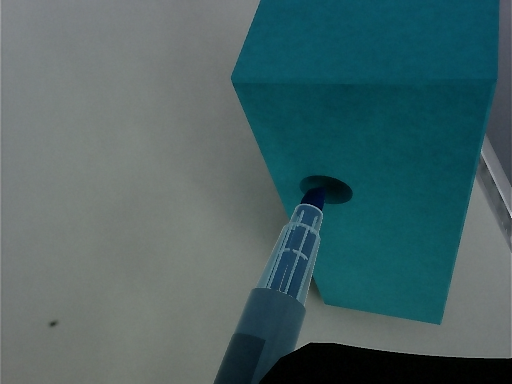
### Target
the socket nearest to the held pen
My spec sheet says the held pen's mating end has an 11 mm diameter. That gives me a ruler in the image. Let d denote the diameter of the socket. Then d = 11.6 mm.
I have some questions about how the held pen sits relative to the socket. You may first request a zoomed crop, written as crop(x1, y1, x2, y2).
crop(160, 104, 440, 384)
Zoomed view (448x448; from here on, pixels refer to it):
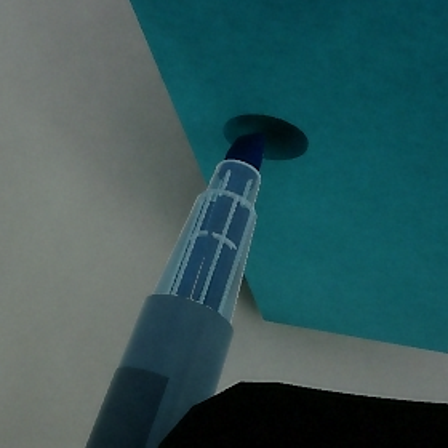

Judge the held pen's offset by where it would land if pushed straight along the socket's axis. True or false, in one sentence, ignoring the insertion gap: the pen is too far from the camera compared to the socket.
False, it is not too far from the camera.

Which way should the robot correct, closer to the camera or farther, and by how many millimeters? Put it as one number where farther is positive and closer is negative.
+0.8 mm

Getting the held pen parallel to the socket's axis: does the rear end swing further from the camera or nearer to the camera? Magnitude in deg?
further, 5°

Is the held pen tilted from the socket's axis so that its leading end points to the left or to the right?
right

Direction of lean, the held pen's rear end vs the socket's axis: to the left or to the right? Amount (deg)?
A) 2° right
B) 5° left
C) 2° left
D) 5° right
B

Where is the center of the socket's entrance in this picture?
[265, 138]

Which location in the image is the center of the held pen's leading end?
[252, 134]

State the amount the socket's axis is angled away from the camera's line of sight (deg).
60°

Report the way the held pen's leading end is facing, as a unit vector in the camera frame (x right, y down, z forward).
[0.34, -0.78, 0.52]

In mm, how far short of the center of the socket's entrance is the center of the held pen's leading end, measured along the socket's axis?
0.4 mm

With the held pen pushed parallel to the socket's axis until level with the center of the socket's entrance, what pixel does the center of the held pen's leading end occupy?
[253, 132]

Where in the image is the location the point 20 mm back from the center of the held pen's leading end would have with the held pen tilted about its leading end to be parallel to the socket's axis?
[220, 273]

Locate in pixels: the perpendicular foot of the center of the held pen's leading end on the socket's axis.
[264, 140]
